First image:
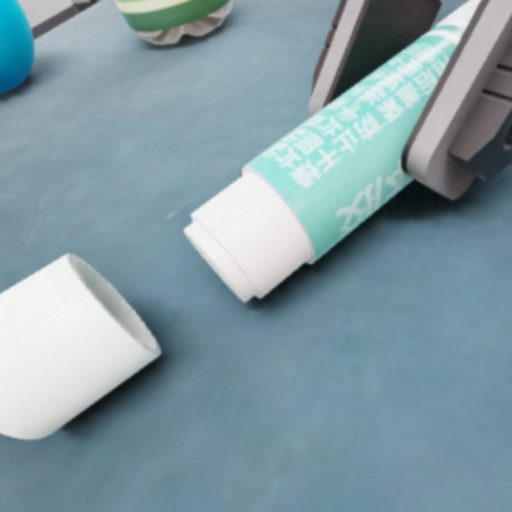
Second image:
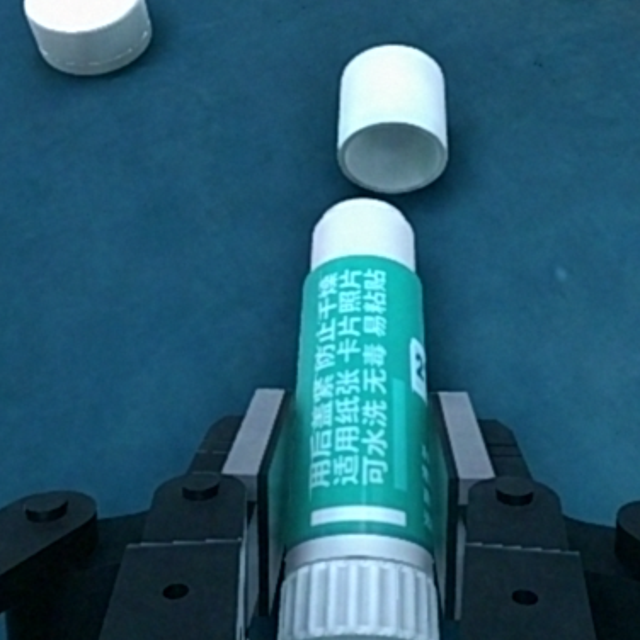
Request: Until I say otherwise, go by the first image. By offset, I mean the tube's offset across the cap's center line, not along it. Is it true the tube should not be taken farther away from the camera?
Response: No
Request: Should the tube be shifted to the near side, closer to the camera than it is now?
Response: No
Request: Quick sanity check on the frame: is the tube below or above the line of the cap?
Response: Below
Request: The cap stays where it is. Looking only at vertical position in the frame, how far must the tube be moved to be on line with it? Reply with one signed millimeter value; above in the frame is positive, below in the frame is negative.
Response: +4.2 mm
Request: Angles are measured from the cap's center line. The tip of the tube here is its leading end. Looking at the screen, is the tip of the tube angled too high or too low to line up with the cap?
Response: Too low
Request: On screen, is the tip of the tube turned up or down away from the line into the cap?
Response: down
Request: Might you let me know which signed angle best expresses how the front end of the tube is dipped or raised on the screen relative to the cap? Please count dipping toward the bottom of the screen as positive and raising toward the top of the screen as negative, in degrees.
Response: +4°
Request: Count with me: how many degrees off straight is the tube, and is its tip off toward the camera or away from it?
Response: 2 degrees, away from the camera.
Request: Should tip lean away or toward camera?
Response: toward
